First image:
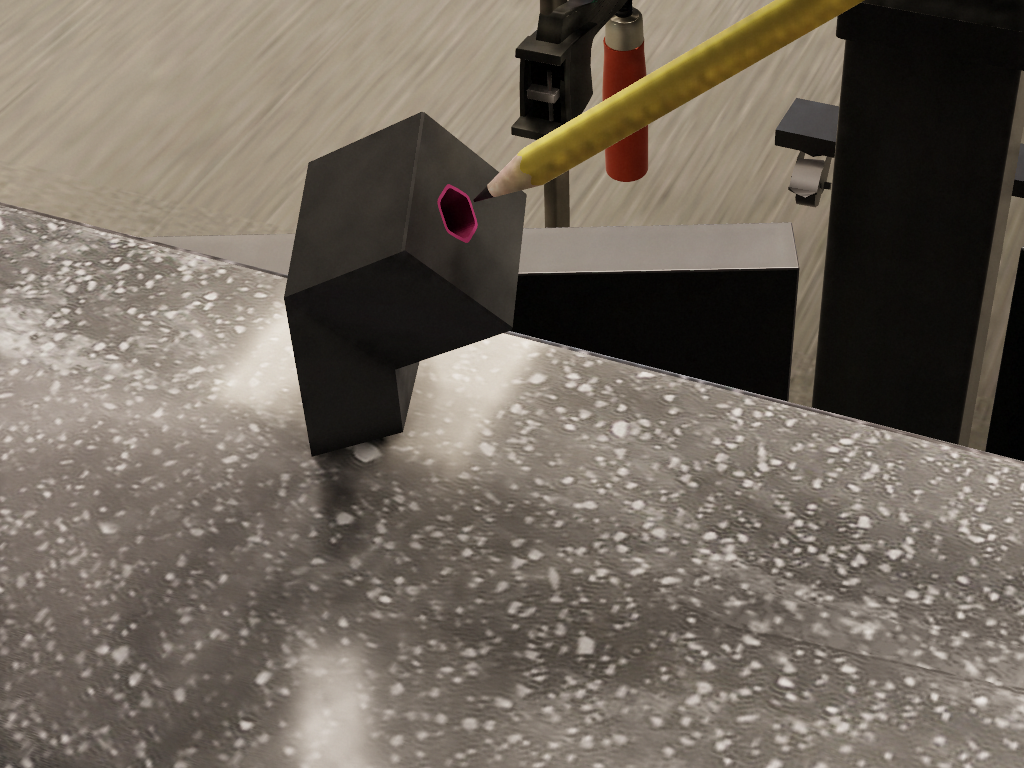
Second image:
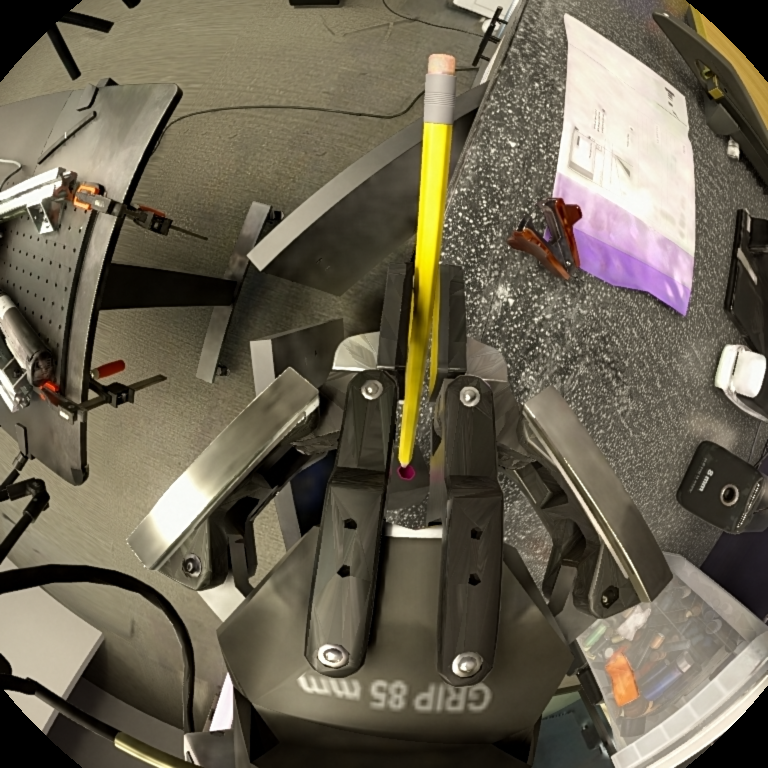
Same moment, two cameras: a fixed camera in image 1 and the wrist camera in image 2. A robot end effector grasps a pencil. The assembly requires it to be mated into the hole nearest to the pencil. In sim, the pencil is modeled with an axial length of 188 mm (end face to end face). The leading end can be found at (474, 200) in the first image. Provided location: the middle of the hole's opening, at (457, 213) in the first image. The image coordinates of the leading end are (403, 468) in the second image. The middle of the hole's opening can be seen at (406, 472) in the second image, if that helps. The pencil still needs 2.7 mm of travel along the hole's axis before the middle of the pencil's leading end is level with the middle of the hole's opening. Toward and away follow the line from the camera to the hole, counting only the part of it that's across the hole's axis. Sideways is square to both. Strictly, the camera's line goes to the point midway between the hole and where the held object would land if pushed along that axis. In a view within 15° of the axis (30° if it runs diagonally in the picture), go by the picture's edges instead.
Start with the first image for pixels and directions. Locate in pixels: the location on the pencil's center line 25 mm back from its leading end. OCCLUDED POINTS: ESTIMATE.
(590, 133)
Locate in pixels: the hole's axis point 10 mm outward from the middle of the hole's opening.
(501, 196)
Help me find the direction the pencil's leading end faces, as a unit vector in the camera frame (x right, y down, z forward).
[-0.80, 0.41, 0.43]
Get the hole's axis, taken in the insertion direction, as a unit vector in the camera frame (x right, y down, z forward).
[-0.77, 0.24, 0.58]
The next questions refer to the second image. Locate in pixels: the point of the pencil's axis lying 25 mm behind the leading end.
(406, 445)
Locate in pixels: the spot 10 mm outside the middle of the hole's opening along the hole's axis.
(411, 463)
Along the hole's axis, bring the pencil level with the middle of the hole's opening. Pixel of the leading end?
(402, 471)
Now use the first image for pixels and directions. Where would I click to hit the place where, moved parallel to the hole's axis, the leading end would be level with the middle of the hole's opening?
(462, 205)
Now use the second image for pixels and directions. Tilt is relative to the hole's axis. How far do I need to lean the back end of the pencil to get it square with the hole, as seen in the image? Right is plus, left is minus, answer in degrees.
11°
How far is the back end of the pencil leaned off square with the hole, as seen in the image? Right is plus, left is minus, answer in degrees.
-11°
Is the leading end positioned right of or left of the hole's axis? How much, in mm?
2.3 mm left
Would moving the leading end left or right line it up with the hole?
right
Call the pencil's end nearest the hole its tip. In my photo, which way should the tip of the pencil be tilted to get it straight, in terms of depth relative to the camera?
Toward the camera
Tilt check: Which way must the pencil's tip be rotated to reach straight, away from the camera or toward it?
The tip must be rotated 8° toward the camera.
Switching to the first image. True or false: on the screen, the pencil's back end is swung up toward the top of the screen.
True
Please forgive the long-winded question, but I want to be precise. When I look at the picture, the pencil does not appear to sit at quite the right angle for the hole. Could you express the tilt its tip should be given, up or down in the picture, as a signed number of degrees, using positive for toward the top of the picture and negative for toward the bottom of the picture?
+8°
